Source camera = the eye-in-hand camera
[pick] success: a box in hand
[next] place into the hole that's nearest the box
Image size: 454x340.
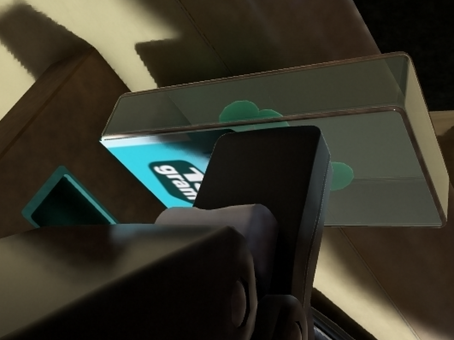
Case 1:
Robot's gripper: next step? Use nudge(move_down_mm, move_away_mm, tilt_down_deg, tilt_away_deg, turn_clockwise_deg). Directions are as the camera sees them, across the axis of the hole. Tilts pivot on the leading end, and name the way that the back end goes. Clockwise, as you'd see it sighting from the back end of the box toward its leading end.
nudge(21.1, -9.7, -2, -11, 11)
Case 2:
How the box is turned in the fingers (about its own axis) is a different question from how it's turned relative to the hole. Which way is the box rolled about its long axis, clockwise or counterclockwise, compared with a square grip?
Counterclockwise
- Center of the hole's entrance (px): (104, 247)
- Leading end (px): (154, 164)
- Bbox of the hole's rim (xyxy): [29, 170, 165, 318]
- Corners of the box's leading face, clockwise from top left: (117, 91), (199, 183), (186, 227), (96, 139)
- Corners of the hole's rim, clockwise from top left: (64, 170), (165, 273), (140, 318), (29, 217)
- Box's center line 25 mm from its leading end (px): (237, 158)
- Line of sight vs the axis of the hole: 36°
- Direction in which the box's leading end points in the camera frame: [-0.83, 0.06, 0.55]
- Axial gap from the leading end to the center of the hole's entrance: 11.8 mm
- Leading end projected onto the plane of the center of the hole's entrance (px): (126, 168)
